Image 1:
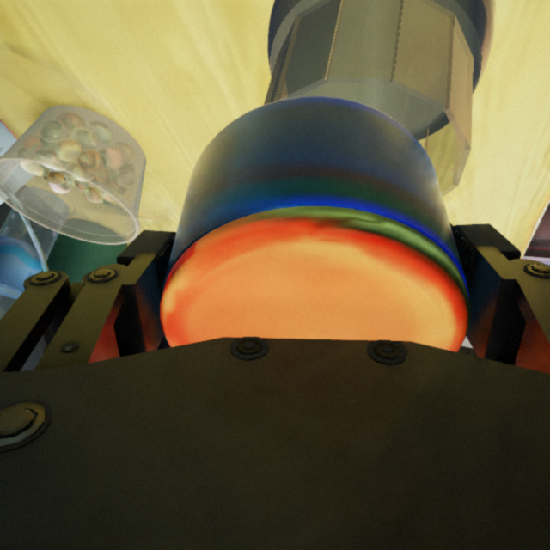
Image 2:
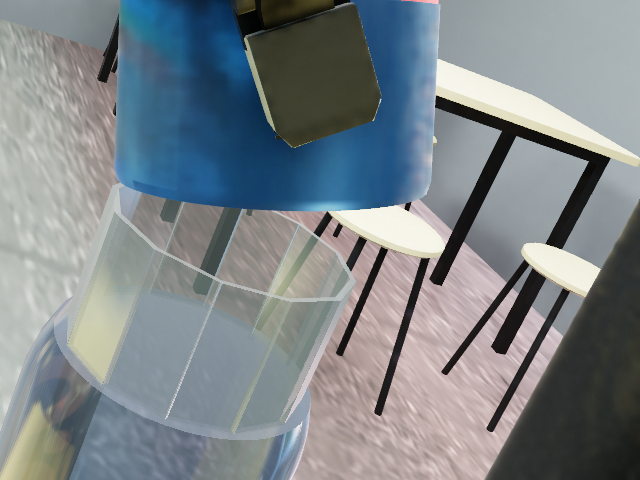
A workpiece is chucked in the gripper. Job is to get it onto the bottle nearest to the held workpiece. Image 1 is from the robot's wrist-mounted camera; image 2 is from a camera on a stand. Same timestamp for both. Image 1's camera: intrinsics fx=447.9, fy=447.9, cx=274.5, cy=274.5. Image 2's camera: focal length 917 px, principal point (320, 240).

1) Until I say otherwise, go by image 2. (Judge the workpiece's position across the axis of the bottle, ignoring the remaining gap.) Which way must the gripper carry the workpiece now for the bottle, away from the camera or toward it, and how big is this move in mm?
Away from the camera, 9.5 mm.
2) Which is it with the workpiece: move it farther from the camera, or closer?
Move it farther from the camera, 9.5 mm.
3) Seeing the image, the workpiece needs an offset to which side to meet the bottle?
The left
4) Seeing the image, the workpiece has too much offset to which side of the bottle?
The right
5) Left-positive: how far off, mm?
-2.8 mm
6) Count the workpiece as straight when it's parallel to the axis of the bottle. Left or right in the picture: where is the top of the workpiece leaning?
Left
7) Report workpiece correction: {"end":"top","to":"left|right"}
{"end":"top","to":"right"}
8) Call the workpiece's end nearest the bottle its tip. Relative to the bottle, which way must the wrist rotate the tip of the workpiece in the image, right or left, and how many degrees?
Left, 20 degrees
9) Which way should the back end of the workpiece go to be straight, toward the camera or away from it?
Toward the camera, by 5°.
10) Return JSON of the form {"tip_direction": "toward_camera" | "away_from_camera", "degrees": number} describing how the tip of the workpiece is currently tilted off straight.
{"tip_direction": "toward_camera", "degrees": 5}
